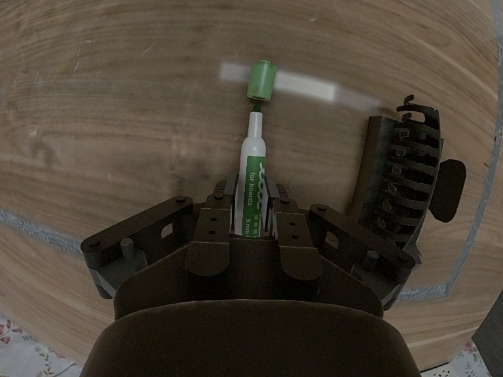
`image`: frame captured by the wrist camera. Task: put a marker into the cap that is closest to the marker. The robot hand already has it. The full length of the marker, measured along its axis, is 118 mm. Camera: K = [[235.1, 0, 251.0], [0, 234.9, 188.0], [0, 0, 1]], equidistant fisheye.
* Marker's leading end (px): x=258, y=103
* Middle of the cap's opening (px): x=258, y=97
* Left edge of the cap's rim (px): x=251, y=96
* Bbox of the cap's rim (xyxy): [251, 96, 265, 99]
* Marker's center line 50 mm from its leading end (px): x=252, y=178
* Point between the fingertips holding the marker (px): x=250, y=192
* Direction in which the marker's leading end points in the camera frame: [0.07, -0.98, -0.17]
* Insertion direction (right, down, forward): [0.18, -0.96, -0.23]
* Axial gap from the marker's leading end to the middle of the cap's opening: 3.7 mm
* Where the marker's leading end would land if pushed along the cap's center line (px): x=259, y=97

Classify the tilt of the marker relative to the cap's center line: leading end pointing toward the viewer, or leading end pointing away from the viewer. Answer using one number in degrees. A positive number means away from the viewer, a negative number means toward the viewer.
4

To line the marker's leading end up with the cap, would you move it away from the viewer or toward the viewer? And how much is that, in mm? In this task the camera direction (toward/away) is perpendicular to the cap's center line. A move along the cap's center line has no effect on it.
Hard to tell from this view: somewhere between 1.0 mm toward and 18.0 mm away. A closer look or another angle would help.

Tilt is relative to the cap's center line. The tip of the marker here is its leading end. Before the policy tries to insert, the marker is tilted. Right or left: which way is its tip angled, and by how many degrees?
Left, 6 degrees

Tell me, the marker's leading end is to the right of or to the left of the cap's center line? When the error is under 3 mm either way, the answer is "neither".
neither
